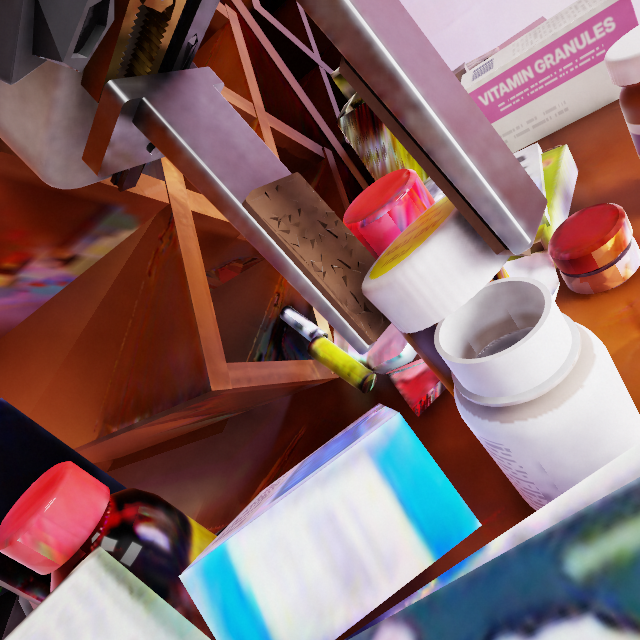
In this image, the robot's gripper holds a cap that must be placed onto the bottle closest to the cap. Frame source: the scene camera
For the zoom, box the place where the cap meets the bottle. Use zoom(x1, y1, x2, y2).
zoom(300, 130, 620, 450)
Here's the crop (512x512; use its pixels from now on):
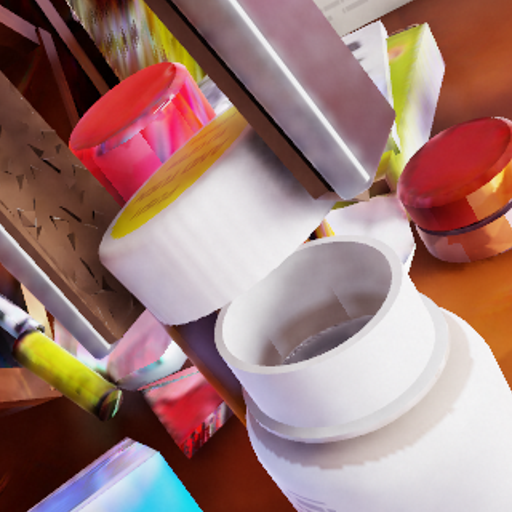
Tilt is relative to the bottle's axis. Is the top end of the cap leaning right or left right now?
Left
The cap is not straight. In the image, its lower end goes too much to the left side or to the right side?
right
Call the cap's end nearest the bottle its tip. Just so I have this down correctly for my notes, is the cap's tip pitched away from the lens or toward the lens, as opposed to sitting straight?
Toward
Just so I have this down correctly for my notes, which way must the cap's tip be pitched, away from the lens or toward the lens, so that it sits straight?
Away
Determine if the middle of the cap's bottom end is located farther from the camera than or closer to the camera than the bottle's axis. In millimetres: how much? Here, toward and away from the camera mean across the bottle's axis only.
1.0 mm farther
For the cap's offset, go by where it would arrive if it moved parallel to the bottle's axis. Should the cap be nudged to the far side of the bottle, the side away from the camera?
No
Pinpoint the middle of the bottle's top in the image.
(301, 300)
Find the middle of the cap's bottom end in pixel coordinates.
(248, 236)
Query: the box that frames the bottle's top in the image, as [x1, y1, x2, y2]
[214, 235, 401, 373]
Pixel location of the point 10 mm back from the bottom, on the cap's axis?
(204, 191)
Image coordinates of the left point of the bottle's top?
(216, 348)
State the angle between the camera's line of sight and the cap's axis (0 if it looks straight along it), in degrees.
73
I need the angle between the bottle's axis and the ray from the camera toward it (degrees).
54
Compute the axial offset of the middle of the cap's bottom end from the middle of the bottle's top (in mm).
14.7
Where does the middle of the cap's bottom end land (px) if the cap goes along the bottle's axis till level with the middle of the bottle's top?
(290, 302)
